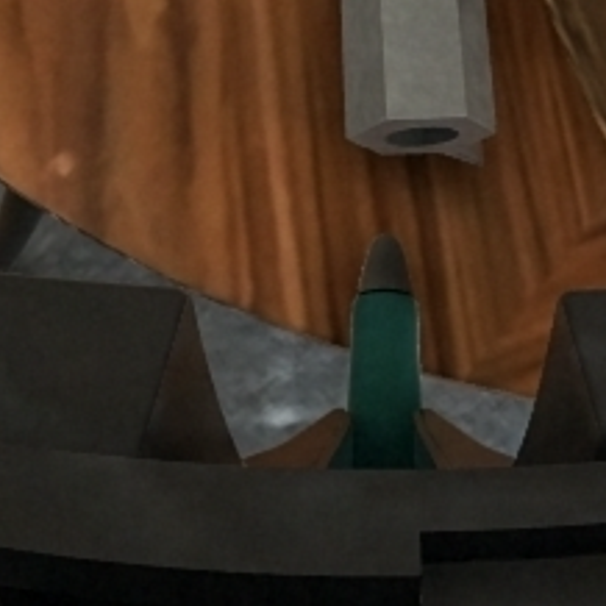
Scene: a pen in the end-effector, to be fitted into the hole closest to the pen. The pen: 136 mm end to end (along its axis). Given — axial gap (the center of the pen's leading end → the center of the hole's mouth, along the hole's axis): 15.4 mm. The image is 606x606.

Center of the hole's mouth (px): (421, 137)
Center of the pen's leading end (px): (386, 236)
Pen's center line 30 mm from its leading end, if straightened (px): (397, 425)
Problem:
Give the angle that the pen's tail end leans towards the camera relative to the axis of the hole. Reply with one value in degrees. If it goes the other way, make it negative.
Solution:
+10
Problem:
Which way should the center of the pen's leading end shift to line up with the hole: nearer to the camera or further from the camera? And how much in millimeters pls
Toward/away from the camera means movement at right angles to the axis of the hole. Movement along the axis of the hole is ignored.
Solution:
Nearer, 3 mm
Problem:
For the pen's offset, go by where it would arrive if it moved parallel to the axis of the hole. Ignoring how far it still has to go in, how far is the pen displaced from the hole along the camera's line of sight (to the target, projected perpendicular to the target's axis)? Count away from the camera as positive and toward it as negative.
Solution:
+3 mm
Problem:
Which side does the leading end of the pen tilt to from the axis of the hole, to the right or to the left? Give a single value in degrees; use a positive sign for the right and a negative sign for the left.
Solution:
+3
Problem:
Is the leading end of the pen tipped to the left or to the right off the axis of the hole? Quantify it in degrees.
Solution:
Right, 3°
